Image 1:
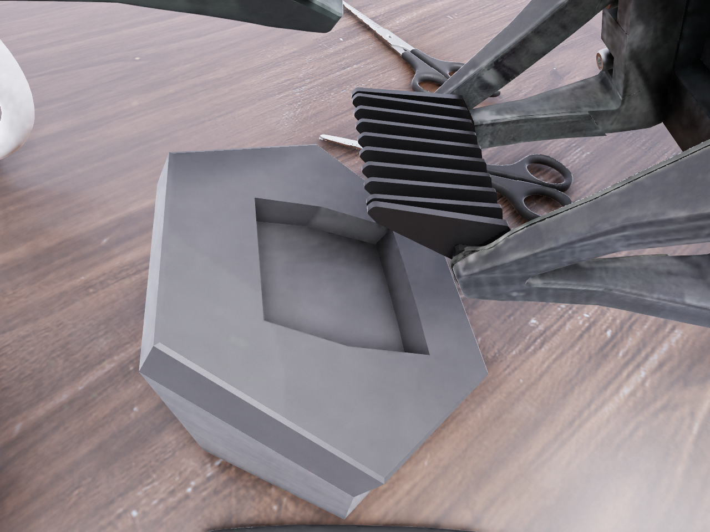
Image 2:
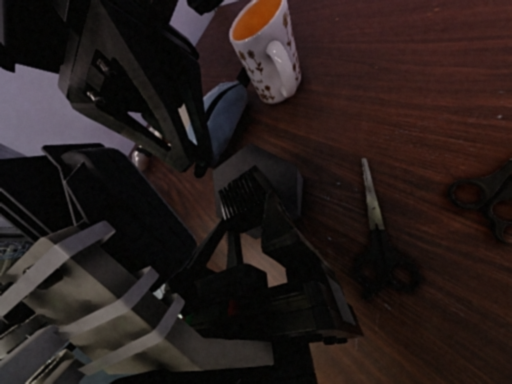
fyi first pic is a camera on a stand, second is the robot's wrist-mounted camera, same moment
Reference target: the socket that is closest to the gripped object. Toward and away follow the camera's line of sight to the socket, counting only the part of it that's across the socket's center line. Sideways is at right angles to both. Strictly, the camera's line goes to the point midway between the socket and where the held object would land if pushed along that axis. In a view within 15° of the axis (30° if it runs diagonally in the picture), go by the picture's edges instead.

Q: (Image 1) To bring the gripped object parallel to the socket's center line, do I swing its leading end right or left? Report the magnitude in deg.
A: Right, 9°

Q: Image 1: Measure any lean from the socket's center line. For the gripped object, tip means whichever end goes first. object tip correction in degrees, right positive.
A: 9

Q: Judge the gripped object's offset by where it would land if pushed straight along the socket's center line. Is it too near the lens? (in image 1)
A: No

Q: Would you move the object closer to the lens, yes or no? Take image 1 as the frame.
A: Yes

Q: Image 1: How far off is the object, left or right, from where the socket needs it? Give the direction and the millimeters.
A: 2 mm right

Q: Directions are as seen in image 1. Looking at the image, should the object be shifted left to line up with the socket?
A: Yes

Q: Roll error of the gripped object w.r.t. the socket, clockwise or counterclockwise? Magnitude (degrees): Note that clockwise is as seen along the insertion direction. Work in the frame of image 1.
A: Clockwise, 3°

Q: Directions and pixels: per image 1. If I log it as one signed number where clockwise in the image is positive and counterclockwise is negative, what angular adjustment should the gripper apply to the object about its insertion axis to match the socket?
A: -3°
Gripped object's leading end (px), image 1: (425, 194)
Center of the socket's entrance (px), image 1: (342, 271)
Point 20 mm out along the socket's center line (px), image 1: (378, 233)
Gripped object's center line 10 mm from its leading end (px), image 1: (454, 172)
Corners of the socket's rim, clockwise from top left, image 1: (253, 186), (393, 227), (431, 355), (264, 337)
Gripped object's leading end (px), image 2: (248, 202)
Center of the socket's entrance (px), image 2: (253, 193)
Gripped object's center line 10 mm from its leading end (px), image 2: (245, 206)
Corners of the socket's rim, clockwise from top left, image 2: (224, 185), (258, 162), (283, 202), (248, 222)
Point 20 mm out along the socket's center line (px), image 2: (249, 196)
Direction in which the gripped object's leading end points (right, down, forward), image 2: [0.21, -0.31, 0.93]
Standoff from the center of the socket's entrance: 0.037 m
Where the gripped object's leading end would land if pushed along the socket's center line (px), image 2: (256, 195)
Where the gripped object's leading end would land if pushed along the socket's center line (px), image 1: (353, 269)
